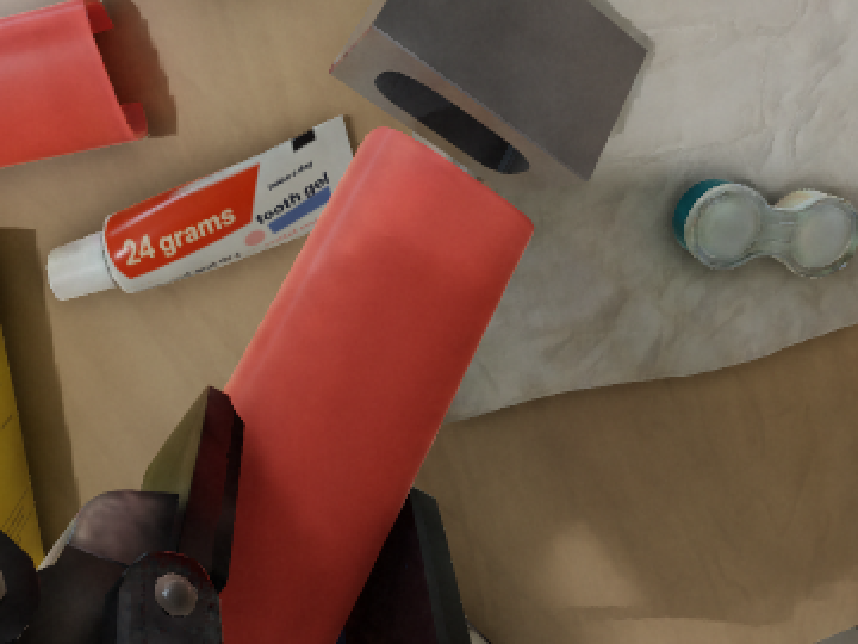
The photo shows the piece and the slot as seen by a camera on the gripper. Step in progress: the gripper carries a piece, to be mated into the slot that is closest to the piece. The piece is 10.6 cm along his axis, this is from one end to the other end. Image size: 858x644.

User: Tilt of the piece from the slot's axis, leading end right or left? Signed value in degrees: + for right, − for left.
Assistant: 0

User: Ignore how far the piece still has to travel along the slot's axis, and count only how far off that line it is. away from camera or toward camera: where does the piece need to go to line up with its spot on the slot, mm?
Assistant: away from camera, 12.0 mm

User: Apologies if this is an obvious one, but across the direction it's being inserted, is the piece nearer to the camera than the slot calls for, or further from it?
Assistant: nearer

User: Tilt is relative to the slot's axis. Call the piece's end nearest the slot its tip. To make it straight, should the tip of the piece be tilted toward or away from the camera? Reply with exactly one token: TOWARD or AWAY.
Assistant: TOWARD

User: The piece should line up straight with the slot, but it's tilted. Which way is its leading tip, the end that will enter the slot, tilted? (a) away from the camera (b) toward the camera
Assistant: a
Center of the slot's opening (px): (452, 125)
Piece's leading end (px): (451, 183)
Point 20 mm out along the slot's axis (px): (415, 194)
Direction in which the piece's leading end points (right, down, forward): [0.43, -0.80, 0.41]
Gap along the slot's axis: 0.0173 m
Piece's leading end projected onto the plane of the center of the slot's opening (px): (485, 118)
